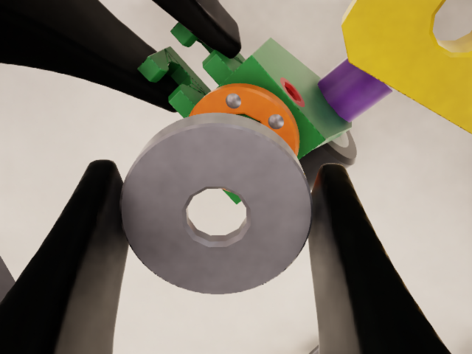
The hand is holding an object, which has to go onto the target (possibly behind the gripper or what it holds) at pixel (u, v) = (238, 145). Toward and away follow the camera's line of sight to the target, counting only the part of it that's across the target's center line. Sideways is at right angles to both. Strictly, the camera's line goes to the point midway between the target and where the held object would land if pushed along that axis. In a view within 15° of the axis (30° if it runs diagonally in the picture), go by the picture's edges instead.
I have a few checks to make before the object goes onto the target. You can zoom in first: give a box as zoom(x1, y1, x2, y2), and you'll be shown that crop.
zoom(70, 30, 360, 320)
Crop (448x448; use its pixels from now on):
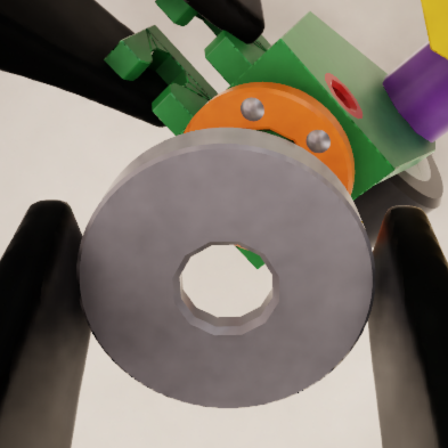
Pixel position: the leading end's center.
[228, 260]
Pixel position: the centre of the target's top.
[261, 178]
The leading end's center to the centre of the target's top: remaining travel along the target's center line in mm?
35.6 mm
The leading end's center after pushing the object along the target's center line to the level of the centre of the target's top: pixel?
[273, 180]
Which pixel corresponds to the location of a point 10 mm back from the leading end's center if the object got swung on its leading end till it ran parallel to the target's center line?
[211, 291]
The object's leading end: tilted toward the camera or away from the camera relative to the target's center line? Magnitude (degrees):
11 degrees away
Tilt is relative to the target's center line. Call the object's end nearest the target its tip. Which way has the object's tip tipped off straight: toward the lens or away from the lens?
Away from the lens, by 11°.
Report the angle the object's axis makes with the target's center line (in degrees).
15
